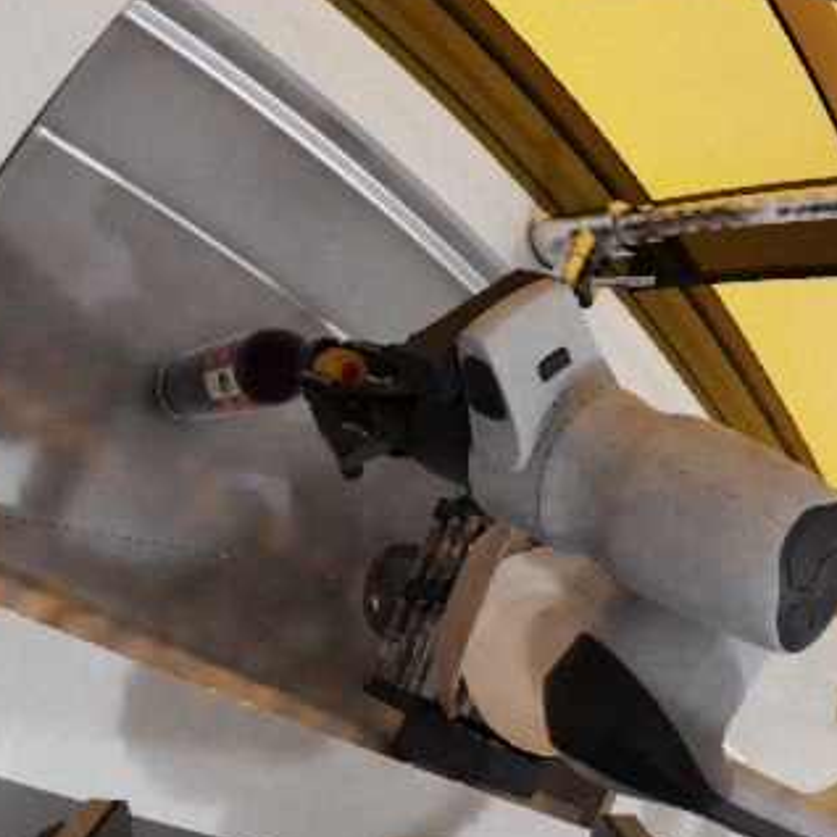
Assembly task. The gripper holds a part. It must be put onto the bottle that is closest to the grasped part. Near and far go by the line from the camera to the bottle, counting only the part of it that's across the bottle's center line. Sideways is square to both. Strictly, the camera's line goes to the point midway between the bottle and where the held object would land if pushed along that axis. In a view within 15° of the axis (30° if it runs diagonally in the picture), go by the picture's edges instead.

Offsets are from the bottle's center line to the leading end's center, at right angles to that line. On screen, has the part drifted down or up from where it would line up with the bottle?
Down
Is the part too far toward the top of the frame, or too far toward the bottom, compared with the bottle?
Too far toward the bottom
